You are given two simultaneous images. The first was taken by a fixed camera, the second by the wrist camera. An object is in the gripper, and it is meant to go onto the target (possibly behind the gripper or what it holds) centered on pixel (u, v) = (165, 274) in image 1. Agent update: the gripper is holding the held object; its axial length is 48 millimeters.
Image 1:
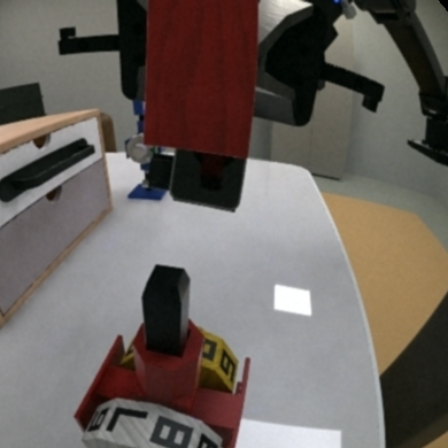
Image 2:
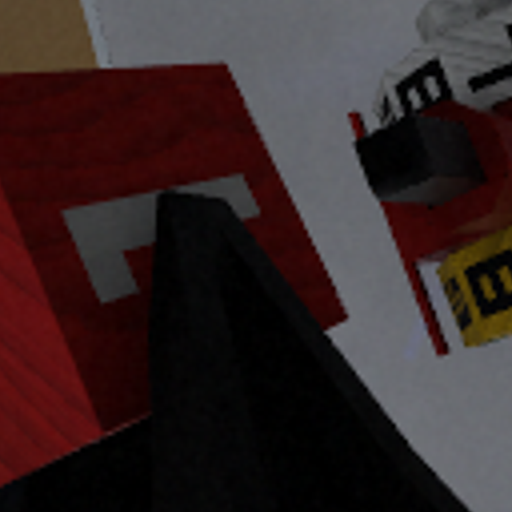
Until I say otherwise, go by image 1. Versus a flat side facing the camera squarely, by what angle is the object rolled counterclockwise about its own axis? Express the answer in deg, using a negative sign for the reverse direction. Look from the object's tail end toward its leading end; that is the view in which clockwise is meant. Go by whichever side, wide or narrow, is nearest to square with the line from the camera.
-4
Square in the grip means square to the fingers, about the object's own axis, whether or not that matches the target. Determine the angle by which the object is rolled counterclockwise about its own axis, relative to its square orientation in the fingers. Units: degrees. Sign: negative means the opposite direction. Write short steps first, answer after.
Across its leading end, its midline runs from (164, 138) to (241, 148)
Square in the fingers, that would run from (164, 138) to (241, 148)
So it's rolled about 0°
So: 0
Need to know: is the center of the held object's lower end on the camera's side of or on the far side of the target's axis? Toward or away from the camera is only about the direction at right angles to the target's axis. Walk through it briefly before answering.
Image 1: leading end at (202, 142), target at (165, 274)
Image 2: leading end at (240, 214), target at (382, 154)
Let g be the gap along the axis, d the offset away from image 1's camera, and s the offset to the right in image 1
s ≈ 10.2 mm
In image 1 it looks 31.4 mm out along the axis: 0.79 g + 0.62 d - 0.05 s = 31.4
In image 2 it looks 19.1 mm out along the axis: 0.45 g - 0.61 d + 0.65 s = 19.1
Solving: g = 35.7 mm, d = 5.9 mm
So: far side
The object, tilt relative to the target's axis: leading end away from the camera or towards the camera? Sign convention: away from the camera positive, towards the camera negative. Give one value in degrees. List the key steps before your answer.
If it were straight, the object would be seen about 78° from end-on
It's seen about 85° from end-on
Its tail end leans 85 - 78 = 7° away from the camera, so its leading end points towards the camera
So: -7
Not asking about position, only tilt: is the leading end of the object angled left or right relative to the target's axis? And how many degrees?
left, 7°
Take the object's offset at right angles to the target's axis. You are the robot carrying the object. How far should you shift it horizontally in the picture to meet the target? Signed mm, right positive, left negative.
-10.2 mm
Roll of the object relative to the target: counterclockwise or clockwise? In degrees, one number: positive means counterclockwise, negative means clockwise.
8
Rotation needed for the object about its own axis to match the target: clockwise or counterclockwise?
clockwise
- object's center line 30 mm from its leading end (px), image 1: (209, 25)
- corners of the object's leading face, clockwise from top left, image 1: (142, 145), (176, 134), (238, 142), (247, 159)
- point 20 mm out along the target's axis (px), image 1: (163, 210)
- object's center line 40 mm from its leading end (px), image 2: (31, 268)
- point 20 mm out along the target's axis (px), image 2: (324, 146)
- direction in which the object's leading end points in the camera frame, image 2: [0.60, -0.08, 0.80]
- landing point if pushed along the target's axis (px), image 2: (356, 217)
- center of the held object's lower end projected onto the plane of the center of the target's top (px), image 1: (200, 262)
